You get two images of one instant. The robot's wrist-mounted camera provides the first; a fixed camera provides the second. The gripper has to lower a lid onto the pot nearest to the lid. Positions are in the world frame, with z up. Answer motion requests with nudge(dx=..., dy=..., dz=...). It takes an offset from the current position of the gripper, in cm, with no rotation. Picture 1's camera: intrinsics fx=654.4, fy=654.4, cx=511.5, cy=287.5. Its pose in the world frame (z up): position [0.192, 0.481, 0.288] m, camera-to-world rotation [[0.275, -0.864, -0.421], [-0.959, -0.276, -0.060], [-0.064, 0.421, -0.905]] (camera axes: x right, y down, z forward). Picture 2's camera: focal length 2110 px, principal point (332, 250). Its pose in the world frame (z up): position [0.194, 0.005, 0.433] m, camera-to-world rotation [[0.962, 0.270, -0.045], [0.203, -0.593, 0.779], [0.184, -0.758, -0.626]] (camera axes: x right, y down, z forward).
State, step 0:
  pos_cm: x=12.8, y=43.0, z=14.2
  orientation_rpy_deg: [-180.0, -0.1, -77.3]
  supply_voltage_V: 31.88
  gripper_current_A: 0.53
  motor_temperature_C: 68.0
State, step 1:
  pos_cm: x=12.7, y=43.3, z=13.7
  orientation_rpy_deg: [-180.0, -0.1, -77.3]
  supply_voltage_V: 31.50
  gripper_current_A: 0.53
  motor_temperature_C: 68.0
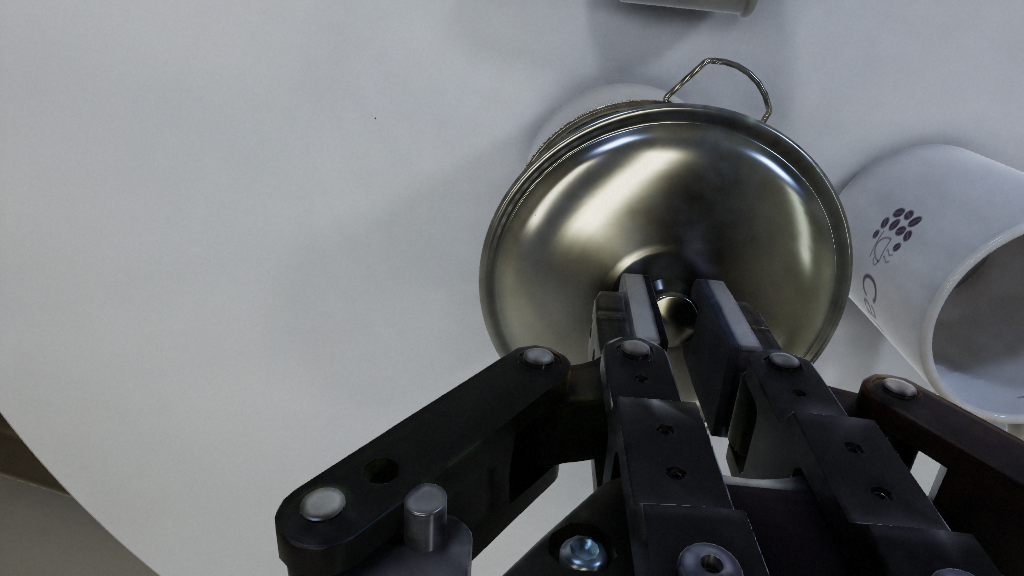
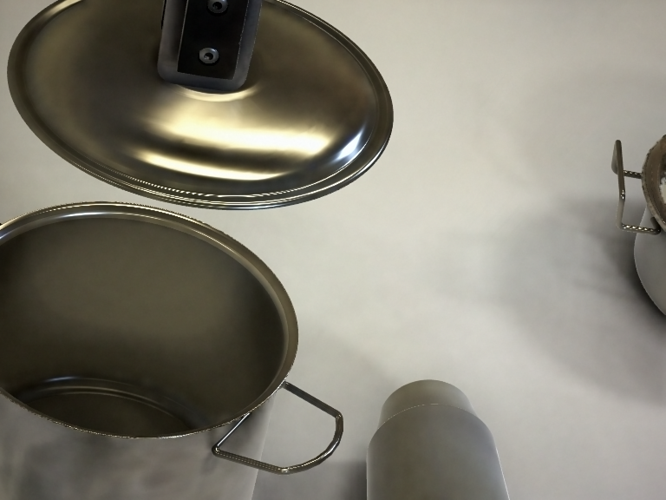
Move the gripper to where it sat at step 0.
nudge(dx=0.1, dy=-0.3, dz=0.5)
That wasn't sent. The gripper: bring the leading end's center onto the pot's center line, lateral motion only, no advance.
nudge(dx=-0.9, dy=-0.5, dz=0.0)
